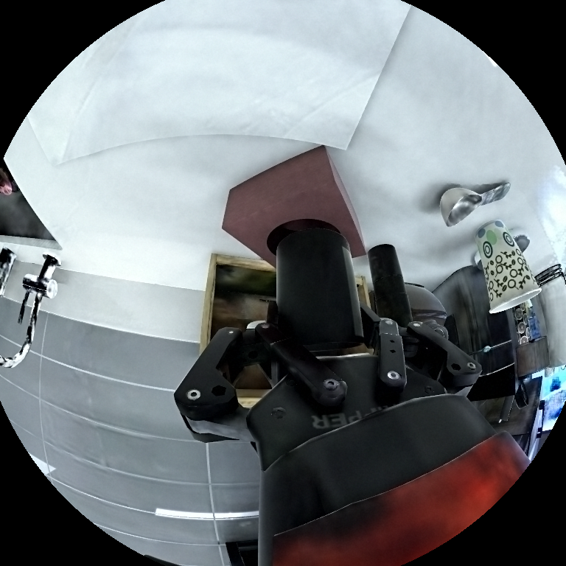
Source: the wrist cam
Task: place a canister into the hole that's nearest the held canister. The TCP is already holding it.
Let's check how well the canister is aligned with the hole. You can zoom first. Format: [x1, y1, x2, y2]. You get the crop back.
[200, 190, 400, 390]
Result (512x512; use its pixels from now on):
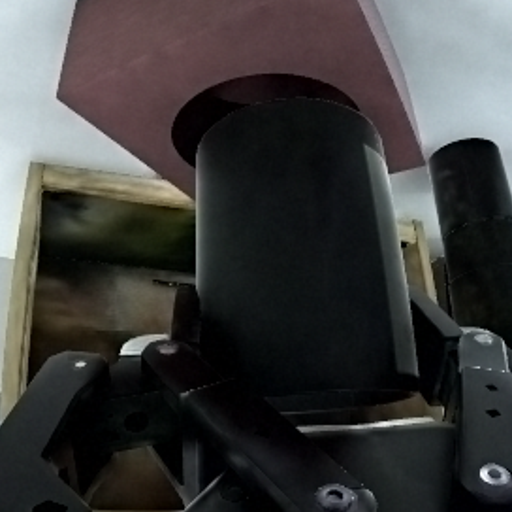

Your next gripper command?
Shift the canister 6.7 mm to the left and 3.4 mm nearer to the camera. Then push it straight in.

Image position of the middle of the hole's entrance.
(268, 136)

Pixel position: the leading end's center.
(288, 150)

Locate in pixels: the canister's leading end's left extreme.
(198, 158)

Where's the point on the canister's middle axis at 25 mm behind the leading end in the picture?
(295, 217)

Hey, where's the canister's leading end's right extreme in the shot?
(378, 144)

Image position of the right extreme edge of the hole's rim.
(363, 130)

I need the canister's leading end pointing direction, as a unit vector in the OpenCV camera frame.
[-0.02, -0.92, 0.39]

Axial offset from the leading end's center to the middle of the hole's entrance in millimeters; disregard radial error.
4.1 mm

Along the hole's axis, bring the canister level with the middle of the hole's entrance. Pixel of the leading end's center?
(288, 140)
